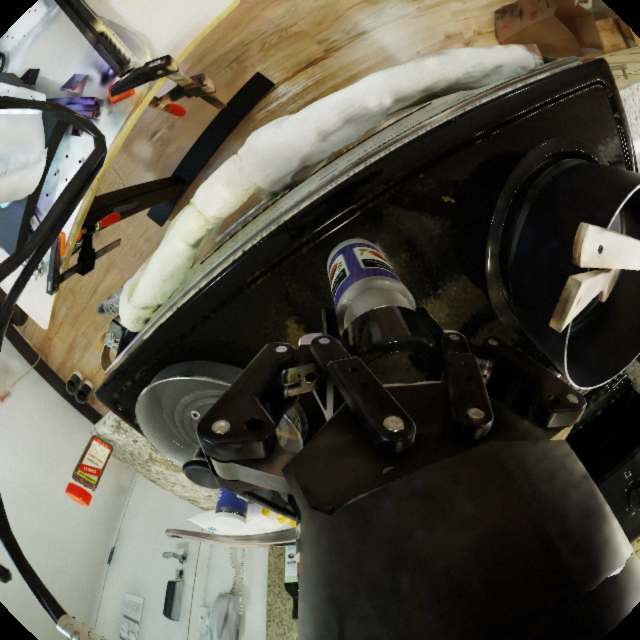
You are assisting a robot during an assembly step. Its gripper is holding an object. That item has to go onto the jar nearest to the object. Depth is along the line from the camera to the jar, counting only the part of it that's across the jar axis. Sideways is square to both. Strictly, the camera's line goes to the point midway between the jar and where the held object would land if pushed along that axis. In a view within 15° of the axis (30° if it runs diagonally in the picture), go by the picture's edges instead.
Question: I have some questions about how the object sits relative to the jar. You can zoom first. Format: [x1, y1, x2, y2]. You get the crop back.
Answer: [300, 290, 450, 440]
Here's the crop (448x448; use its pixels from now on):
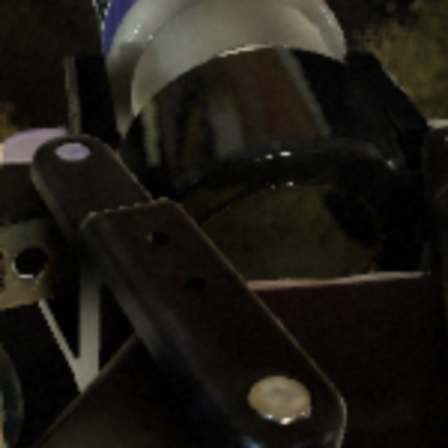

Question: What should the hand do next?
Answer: Swing the object's rear end 3° right and 7° to the near side, pivoting on its leading end. Move the object 2.8 mm to the far side. Then guide it straight on.

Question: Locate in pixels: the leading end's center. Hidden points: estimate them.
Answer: [254, 157]

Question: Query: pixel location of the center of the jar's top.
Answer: [253, 142]

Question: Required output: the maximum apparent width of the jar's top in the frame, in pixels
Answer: 221

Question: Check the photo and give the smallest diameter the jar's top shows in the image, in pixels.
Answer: 176

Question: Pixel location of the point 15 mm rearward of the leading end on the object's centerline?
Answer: [273, 224]

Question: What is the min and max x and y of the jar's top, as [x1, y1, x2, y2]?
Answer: [143, 42, 360, 228]

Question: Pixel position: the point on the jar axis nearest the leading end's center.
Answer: [263, 167]

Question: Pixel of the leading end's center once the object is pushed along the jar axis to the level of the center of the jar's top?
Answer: [244, 132]
